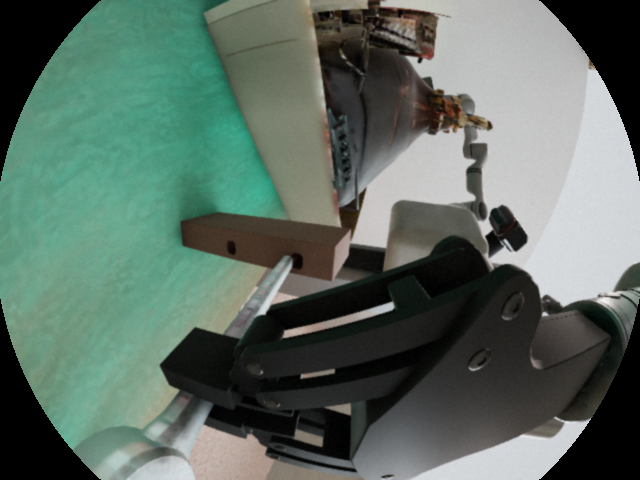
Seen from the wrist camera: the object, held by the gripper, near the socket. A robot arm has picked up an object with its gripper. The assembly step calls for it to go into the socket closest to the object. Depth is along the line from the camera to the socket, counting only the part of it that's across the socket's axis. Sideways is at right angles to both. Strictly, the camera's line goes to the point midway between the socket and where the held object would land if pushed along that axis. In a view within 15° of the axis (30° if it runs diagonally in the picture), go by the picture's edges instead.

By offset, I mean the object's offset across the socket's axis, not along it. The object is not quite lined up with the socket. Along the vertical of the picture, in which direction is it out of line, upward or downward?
Upward

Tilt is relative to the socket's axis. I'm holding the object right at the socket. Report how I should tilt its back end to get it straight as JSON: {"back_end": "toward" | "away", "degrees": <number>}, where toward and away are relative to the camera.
{"back_end": "away", "degrees": 11}

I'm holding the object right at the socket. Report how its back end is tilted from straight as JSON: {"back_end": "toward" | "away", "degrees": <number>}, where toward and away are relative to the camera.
{"back_end": "toward", "degrees": 11}

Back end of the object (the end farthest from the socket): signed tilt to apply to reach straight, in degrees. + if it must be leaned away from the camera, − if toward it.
11°

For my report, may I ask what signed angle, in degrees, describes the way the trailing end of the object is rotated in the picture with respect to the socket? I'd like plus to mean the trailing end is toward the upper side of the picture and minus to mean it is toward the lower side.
-7°

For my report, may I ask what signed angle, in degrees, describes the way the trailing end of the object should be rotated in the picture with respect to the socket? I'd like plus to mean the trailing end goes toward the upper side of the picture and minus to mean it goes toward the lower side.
+7°

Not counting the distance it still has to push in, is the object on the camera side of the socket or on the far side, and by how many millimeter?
On the far side, 4 mm.

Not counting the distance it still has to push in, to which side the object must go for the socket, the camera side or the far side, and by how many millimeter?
To the camera side, 4 mm.

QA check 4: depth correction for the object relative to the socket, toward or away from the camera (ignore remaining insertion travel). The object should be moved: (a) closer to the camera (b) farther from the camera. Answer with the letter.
a
